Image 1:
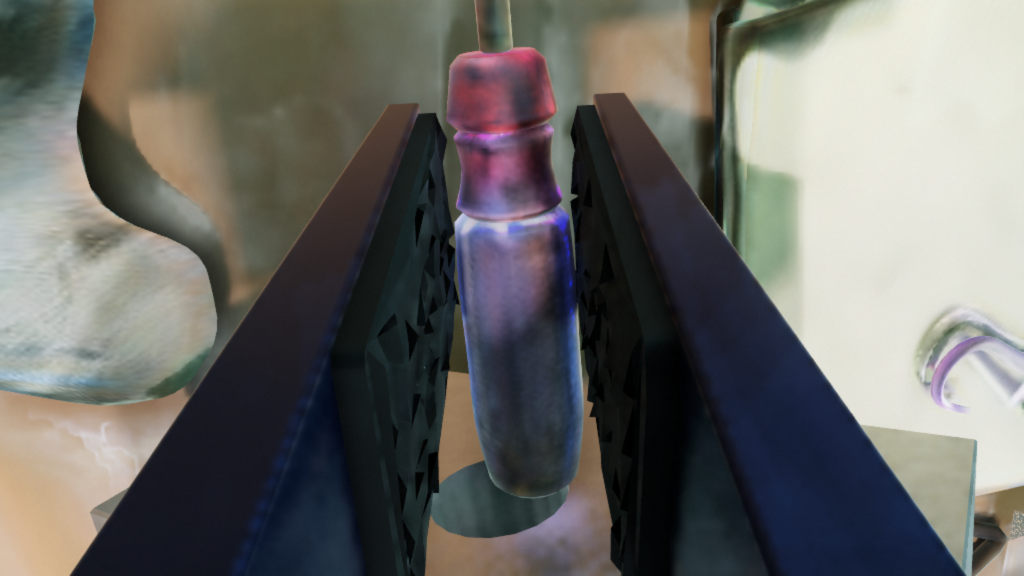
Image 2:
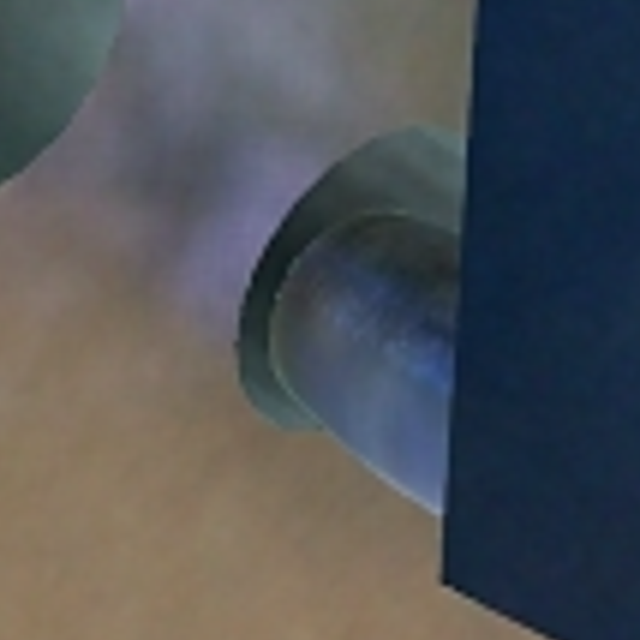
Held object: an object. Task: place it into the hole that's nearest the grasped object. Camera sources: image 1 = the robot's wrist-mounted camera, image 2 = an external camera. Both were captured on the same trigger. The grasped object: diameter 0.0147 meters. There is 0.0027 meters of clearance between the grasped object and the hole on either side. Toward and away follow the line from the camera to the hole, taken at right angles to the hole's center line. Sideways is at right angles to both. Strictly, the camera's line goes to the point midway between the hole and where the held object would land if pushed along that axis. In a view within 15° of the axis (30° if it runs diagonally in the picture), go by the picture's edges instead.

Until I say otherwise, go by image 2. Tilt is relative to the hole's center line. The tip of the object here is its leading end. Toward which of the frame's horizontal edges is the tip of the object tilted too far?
Toward the bottom edge

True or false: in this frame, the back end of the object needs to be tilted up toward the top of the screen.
False

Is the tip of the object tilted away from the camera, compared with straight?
Yes

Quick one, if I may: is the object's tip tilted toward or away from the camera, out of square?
Away

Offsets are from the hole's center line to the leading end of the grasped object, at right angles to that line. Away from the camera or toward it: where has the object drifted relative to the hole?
Toward it

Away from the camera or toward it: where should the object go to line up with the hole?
Away from it
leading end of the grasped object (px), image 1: x=534, y=476
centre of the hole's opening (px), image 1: x=498, y=493
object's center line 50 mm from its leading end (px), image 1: x=502, y=114
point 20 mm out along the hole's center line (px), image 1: x=476, y=366
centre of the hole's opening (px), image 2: x=368, y=280
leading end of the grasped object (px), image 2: x=340, y=298
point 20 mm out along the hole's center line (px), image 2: x=606, y=440
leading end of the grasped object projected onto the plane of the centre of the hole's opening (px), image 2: x=304, y=273
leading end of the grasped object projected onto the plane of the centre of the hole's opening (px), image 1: x=537, y=495
